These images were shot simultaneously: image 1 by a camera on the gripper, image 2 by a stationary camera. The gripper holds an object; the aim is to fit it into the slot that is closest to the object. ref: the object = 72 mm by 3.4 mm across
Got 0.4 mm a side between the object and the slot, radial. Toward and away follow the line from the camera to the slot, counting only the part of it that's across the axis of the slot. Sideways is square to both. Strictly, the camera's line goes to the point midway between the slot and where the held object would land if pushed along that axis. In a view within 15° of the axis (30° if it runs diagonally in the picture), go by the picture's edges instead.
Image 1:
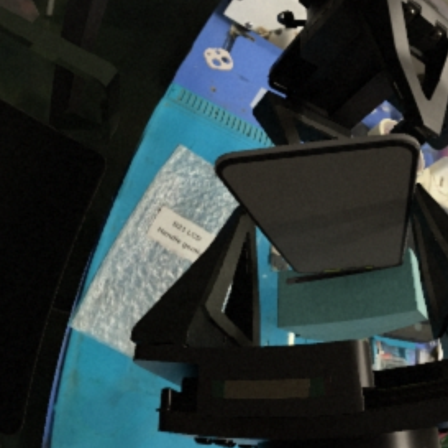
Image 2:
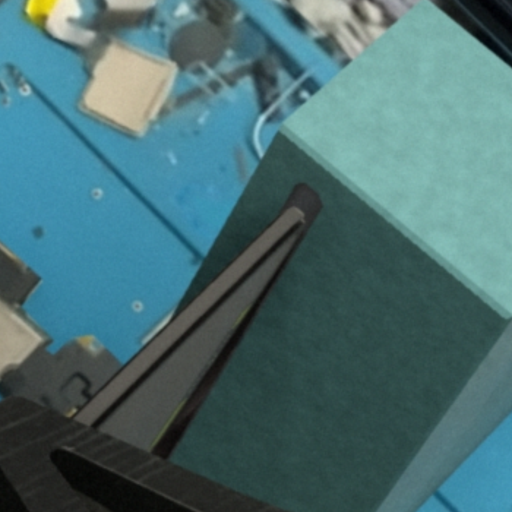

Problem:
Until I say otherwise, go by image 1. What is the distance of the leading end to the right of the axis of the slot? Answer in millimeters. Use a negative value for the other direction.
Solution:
8
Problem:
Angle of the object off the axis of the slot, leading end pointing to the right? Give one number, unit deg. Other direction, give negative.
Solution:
-15
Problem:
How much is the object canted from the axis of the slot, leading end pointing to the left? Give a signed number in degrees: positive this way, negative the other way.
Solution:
15
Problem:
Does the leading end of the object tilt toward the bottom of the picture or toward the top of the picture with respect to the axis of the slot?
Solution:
Up
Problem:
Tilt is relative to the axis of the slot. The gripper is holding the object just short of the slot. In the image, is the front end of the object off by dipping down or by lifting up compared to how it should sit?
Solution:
up
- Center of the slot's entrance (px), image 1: (341, 273)
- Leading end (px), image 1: (348, 268)
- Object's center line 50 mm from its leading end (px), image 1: (340, 244)
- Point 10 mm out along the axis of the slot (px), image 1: (336, 268)
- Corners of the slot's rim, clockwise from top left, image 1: (294, 277), (392, 260), (392, 266), (294, 283)
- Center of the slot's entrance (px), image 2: (213, 356)
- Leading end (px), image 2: (203, 357)
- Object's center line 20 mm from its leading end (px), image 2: (146, 415)
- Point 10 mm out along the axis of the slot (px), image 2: (175, 391)
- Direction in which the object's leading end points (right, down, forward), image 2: [0.40, -0.38, 0.83]
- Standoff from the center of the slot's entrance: 8 mm
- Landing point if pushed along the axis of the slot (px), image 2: (233, 329)
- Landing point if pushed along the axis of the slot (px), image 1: (352, 272)
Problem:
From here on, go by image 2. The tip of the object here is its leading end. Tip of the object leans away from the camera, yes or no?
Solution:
Yes
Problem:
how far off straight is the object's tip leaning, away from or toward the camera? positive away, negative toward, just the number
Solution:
+15°
